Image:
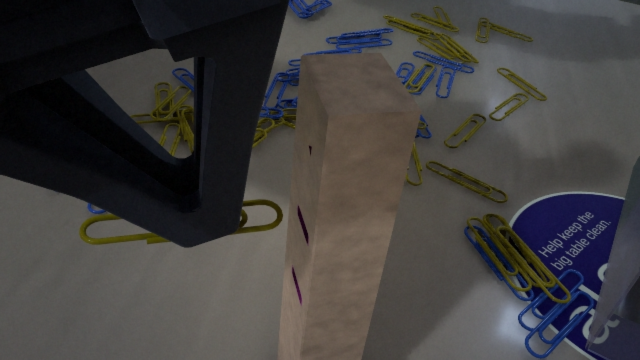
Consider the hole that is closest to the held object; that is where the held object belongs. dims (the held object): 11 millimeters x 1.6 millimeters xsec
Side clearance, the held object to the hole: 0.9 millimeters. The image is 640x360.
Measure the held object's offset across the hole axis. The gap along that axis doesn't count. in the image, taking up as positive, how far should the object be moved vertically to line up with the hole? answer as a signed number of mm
-3.6 mm
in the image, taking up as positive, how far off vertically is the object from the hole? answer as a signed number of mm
+3.6 mm
